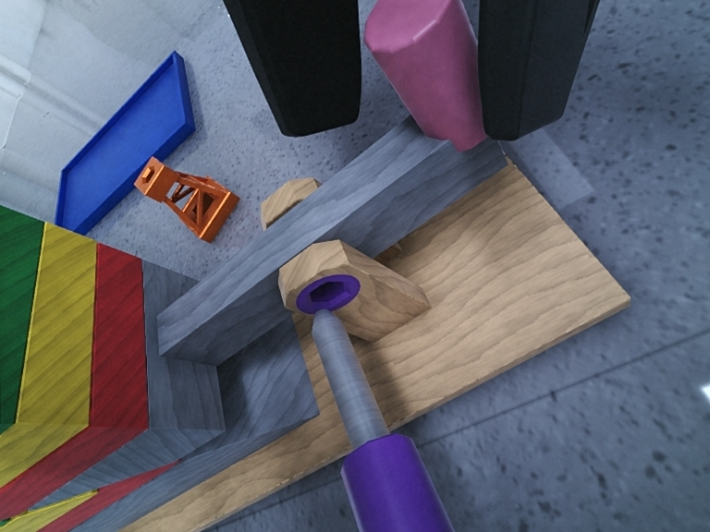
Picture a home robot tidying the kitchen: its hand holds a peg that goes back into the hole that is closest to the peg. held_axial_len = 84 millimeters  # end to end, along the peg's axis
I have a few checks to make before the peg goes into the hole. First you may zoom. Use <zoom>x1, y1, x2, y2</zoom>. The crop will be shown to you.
<zoom>210, 260, 410, 460</zoom>
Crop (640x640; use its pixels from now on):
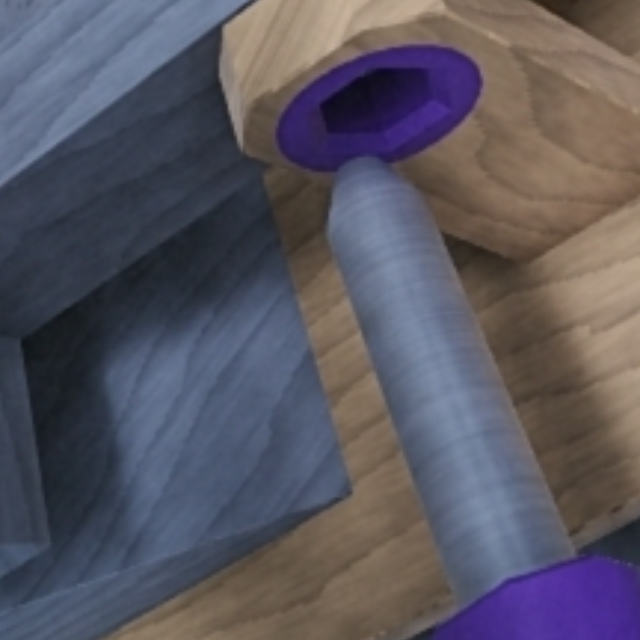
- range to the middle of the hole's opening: 10.3 cm
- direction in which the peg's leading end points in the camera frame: [-0.34, -0.66, 0.67]
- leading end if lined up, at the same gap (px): (393, 144)
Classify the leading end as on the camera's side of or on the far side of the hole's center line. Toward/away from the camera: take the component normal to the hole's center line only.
far side
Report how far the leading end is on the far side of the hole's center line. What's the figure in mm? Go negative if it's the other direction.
2.2
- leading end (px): (358, 171)
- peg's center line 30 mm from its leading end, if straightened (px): (485, 547)
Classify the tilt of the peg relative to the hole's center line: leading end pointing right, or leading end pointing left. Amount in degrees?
left, 2°
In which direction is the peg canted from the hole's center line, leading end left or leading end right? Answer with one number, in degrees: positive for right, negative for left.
-2
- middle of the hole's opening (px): (381, 109)
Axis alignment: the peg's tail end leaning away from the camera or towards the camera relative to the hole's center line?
towards
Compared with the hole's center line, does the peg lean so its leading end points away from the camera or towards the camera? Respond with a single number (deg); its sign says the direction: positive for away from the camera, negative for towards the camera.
9
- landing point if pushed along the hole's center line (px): (346, 136)
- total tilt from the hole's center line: 9°
